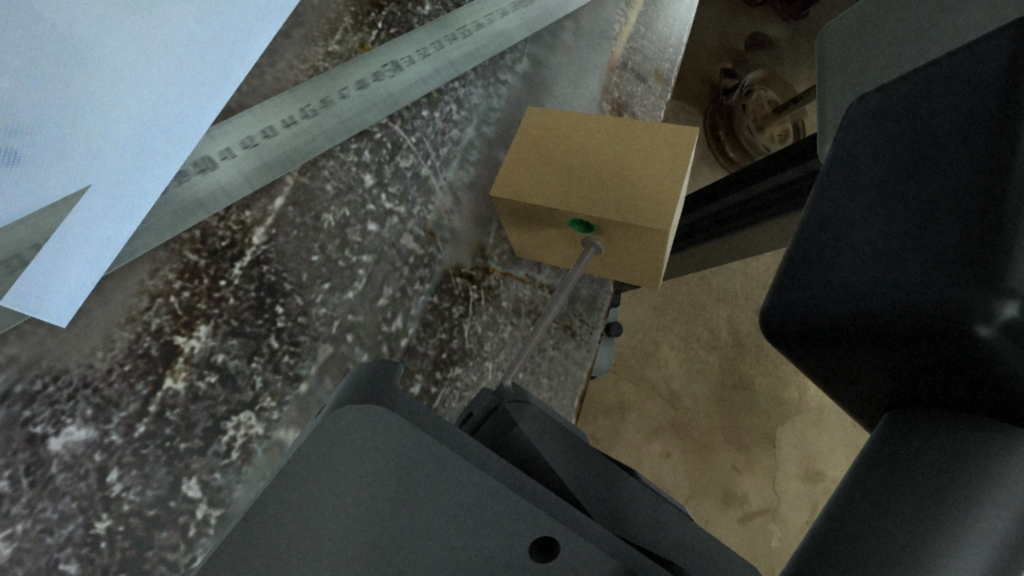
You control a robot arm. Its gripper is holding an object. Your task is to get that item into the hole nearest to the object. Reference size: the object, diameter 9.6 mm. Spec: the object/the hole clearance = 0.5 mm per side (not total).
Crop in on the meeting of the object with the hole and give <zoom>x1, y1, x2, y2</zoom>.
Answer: <zoom>550, 190, 670, 310</zoom>
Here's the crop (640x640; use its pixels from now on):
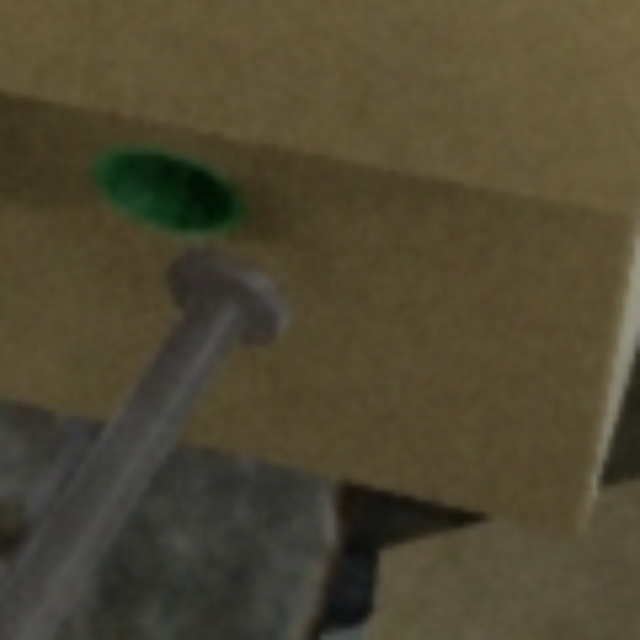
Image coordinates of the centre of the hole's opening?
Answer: (168, 192)
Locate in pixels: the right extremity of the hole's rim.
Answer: (234, 213)
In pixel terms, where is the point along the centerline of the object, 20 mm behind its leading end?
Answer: (105, 489)
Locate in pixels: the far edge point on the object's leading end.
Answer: (227, 307)
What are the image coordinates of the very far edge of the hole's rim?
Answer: (158, 223)
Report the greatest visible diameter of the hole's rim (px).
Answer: 138
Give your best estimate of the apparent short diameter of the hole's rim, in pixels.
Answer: 66
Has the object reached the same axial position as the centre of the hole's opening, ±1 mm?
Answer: no
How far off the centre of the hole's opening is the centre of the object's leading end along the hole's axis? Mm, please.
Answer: 7.0 mm
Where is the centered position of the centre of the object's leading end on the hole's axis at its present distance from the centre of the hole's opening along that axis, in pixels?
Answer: (141, 268)
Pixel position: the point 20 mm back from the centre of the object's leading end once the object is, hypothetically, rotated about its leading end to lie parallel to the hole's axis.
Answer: (157, 515)
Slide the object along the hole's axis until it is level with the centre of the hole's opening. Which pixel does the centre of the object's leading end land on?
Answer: (265, 201)
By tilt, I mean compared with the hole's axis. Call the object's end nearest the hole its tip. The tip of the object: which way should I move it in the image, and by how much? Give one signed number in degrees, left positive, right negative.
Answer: 11.8°
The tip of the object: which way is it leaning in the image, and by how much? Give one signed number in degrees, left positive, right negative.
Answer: -11.8°
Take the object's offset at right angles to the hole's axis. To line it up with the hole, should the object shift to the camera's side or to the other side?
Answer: the other side
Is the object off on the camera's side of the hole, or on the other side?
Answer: the camera's side
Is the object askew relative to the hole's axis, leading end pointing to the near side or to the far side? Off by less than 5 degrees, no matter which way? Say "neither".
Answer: neither
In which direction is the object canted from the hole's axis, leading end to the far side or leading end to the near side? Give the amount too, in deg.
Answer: 1.4 degrees to the far side
